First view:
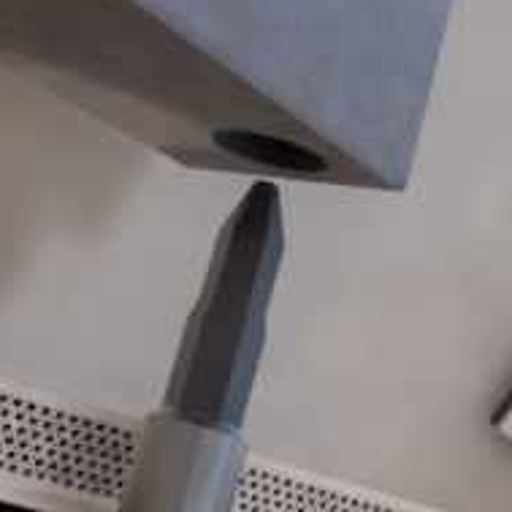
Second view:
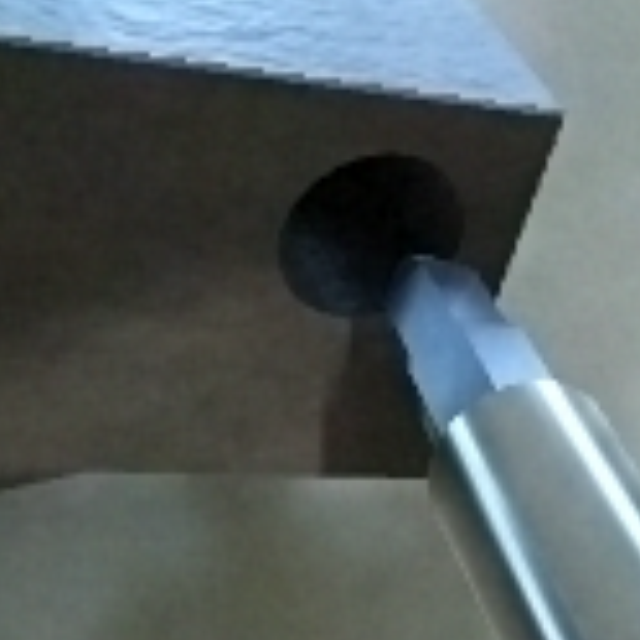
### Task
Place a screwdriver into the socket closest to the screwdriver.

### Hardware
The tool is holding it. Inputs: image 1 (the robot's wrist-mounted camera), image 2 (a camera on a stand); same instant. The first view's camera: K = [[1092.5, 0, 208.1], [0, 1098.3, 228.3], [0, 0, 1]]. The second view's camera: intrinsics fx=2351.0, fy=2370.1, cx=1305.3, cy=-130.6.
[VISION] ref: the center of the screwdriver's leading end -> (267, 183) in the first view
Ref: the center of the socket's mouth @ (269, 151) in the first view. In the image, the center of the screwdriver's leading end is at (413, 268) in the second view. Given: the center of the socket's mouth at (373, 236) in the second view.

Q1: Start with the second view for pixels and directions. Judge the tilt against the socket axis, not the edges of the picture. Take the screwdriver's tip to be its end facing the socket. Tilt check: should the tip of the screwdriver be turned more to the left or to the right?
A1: left

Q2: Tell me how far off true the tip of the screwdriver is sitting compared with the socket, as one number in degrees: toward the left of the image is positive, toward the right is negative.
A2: -2°

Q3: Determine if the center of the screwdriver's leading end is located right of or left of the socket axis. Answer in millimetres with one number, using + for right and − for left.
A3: 0.9

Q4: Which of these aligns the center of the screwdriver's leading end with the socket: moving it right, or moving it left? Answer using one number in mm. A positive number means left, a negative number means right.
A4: 0.9

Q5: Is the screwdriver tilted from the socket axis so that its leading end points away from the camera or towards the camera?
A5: away

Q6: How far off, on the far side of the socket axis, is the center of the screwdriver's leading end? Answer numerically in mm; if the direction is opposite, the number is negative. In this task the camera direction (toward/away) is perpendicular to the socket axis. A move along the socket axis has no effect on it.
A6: 1.7

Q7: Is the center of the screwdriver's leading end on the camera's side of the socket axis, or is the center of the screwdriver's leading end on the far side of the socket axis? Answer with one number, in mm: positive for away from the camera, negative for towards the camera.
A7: 1.7
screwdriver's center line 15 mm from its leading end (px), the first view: (219, 350)
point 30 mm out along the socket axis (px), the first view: (175, 501)
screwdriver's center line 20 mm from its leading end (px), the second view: (510, 445)
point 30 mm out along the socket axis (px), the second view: (561, 535)
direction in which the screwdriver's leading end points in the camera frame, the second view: [-0.54, -0.31, 0.78]
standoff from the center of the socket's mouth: 2.4 mm
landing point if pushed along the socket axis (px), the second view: (401, 248)
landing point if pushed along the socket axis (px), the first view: (274, 157)

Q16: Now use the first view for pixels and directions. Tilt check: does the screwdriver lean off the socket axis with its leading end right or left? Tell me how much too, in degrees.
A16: right, 1 degree
